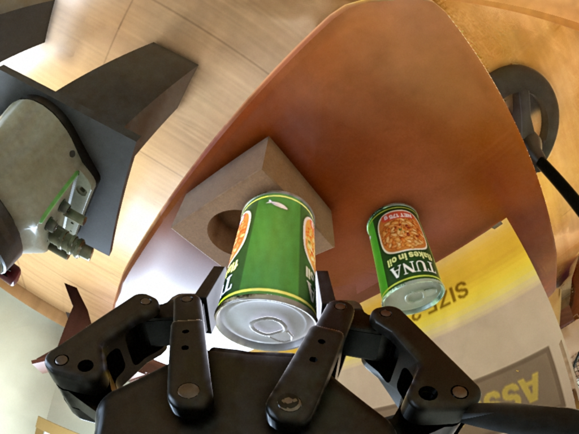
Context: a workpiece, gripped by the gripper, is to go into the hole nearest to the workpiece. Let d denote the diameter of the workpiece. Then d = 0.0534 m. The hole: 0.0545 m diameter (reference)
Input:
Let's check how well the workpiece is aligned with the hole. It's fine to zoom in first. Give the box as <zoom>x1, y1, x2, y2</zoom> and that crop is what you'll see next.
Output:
<zoom>170, 150, 430, 410</zoom>
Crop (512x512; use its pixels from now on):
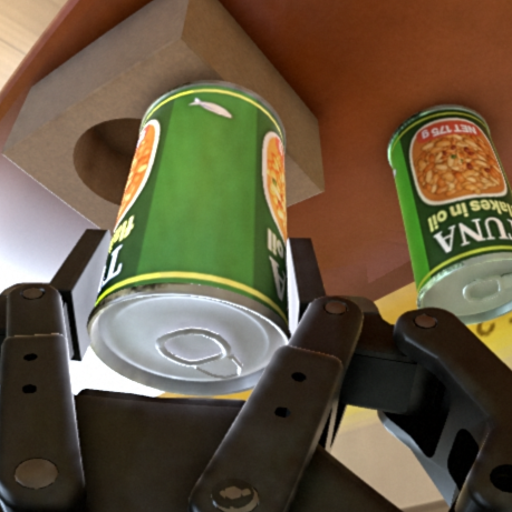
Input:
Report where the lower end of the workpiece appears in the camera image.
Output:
[212, 140]
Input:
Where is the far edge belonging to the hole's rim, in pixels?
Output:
[135, 209]
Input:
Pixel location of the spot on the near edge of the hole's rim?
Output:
[143, 119]
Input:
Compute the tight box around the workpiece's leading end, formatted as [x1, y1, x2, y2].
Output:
[140, 79, 285, 193]
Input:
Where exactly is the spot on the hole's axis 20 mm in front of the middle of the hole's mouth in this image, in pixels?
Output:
[130, 206]
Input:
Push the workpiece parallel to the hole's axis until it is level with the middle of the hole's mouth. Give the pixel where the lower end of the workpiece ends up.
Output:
[213, 133]
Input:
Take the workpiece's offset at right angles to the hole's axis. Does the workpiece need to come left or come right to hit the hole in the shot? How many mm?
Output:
Left, 26.4 mm
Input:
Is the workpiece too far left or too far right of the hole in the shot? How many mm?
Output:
Right, 26.4 mm
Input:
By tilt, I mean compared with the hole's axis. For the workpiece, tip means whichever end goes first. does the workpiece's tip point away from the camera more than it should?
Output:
yes
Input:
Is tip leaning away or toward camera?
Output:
away
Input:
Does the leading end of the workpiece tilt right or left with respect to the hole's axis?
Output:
right
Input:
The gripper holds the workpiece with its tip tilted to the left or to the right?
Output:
The tip is tilted to the right.
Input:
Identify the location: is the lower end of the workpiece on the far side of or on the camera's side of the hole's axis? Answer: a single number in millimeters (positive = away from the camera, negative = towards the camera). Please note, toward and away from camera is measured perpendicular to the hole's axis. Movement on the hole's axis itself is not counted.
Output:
-25.7
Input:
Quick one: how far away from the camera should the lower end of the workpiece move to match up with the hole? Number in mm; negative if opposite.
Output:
25.7
